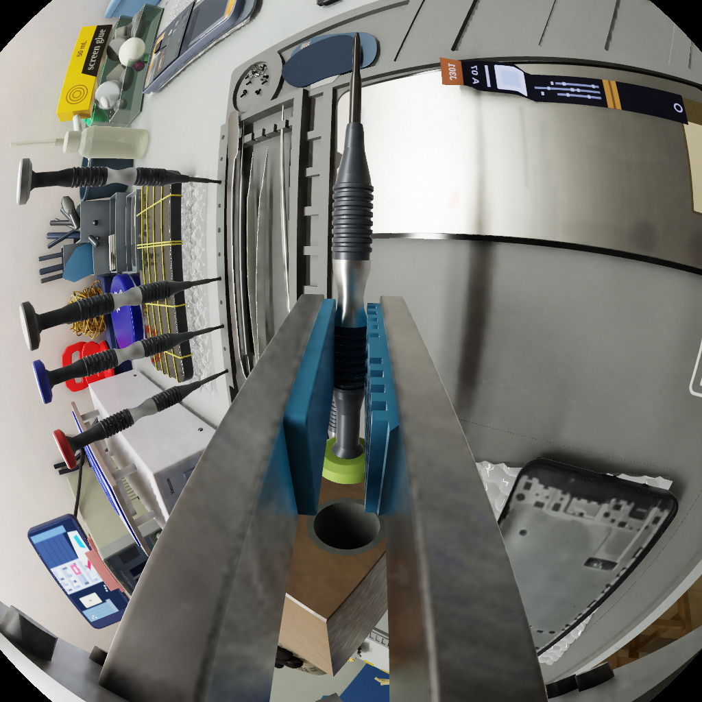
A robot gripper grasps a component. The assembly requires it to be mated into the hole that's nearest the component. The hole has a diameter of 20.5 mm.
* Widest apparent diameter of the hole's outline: 66 px
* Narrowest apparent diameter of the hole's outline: 47 px
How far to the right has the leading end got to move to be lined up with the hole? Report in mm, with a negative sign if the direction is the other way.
0
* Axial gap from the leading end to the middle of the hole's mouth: 18 mm
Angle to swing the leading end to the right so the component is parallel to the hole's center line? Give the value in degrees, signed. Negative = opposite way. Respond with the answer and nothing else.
1
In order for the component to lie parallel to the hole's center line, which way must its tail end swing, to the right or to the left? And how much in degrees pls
1 degree left
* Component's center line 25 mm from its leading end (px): (348, 390)
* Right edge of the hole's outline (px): (379, 523)
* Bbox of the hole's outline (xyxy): [313, 502, 379, 549]
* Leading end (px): (347, 464)
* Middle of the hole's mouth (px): (346, 524)
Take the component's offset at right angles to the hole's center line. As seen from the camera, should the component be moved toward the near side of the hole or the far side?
near
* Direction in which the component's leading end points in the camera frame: [-0.02, 0.95, 0.31]
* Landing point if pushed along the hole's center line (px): (347, 505)
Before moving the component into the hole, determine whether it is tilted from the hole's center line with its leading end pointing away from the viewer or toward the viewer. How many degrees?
1 degree away
